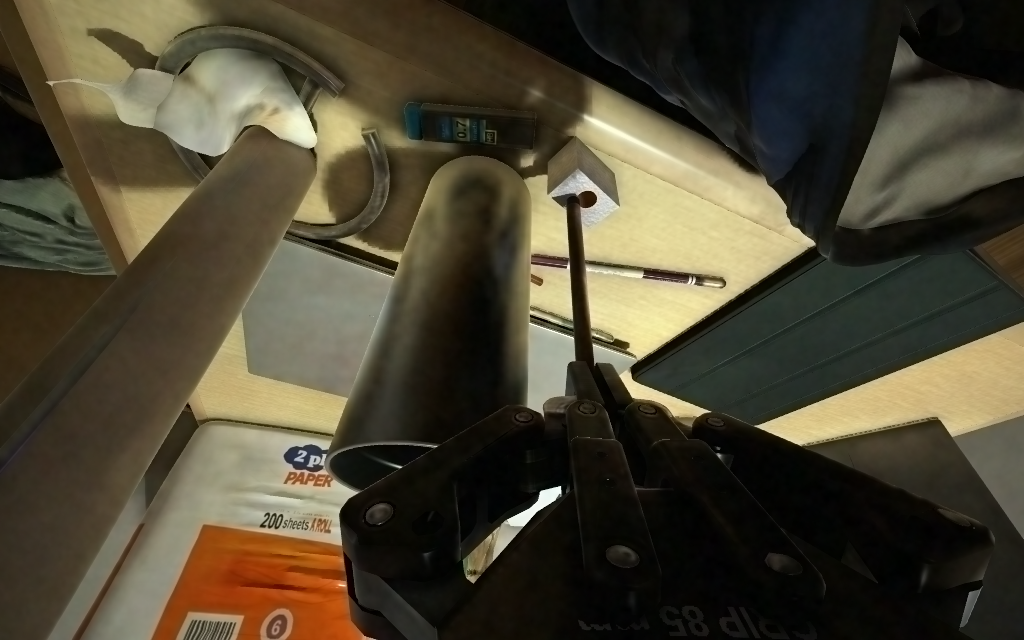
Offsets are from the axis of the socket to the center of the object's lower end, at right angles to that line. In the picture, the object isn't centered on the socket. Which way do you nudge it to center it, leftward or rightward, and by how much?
Rightward, 8 mm
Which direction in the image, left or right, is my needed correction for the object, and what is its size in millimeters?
Right, 8 mm
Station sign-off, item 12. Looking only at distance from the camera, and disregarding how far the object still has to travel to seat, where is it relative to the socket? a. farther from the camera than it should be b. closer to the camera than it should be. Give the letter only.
b
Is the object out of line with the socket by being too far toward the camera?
Yes
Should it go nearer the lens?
No
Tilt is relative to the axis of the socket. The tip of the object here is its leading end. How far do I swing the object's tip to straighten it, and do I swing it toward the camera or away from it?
4.5°, away from the camera
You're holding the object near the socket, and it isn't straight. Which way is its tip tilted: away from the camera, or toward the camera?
toward
